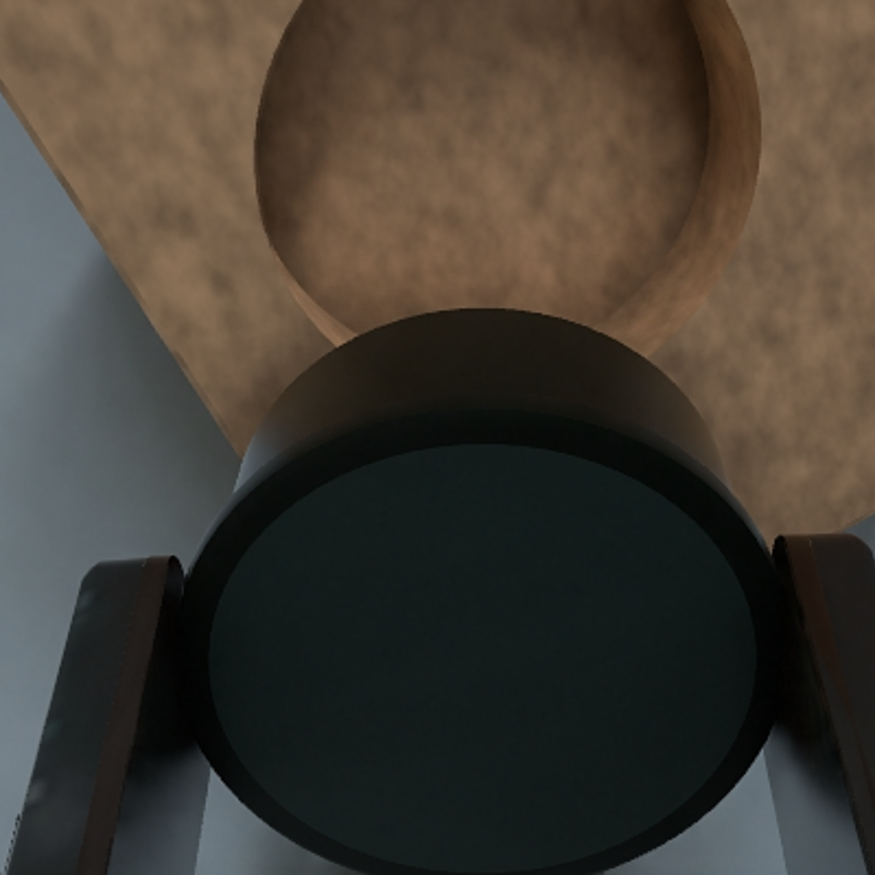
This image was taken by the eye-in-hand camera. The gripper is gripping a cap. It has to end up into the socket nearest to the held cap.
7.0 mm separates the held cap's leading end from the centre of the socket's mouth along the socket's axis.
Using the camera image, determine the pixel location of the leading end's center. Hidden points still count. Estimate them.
[483, 532]

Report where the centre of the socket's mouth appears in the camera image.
[519, 163]

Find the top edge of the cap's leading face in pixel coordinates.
[480, 306]

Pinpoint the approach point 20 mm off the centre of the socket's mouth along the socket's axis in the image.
[589, 218]

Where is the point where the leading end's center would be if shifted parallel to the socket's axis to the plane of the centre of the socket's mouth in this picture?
[466, 499]

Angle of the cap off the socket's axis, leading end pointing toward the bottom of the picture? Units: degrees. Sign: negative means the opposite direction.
-7

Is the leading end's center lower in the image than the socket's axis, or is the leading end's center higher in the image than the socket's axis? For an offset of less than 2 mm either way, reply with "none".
lower

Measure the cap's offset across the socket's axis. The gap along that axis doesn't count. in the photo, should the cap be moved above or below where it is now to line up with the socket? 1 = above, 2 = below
1

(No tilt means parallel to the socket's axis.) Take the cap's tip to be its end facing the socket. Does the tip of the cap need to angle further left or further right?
Further left

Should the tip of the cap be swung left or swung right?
It should be swung left.

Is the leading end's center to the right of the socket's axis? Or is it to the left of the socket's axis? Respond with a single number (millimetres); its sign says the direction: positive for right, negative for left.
-5.1

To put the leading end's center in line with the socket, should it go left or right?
right

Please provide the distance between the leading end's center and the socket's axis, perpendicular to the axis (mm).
31.3

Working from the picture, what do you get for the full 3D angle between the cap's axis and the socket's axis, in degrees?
15
